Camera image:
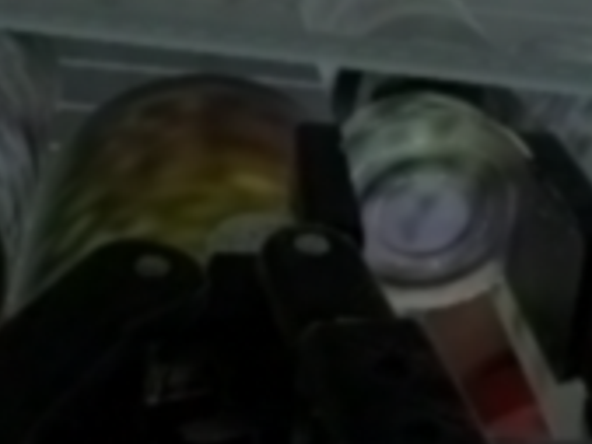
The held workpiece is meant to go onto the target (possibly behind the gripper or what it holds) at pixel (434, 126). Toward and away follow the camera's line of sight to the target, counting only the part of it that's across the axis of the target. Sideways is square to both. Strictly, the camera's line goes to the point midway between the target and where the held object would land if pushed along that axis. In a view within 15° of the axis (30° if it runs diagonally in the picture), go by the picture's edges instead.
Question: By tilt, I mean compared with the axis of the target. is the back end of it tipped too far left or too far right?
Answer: left
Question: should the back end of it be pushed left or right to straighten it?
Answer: right
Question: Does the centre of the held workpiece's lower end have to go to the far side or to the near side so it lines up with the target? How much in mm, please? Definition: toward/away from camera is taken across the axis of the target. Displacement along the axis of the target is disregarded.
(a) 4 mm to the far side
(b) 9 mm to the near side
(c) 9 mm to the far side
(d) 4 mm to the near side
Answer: d
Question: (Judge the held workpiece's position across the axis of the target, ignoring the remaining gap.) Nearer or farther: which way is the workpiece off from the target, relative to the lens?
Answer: Farther
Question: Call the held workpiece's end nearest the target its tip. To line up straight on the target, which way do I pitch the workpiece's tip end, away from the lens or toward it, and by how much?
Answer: Away from the lens, 6.2°
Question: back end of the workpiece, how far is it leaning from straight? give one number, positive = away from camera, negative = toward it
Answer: +6.2°
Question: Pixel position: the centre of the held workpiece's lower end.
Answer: (411, 170)
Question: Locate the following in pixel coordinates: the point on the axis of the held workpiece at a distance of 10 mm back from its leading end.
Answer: (421, 207)
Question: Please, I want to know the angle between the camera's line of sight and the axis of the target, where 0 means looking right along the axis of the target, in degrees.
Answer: 26.6
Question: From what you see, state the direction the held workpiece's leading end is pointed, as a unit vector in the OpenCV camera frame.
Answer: [0.02, -0.54, 0.84]
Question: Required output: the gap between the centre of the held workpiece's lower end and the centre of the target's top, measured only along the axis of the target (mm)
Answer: 2
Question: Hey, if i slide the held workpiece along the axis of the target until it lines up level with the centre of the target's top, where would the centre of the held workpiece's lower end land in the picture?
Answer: (408, 164)
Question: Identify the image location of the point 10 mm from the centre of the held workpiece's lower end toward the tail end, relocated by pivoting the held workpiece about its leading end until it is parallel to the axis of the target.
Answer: (423, 199)
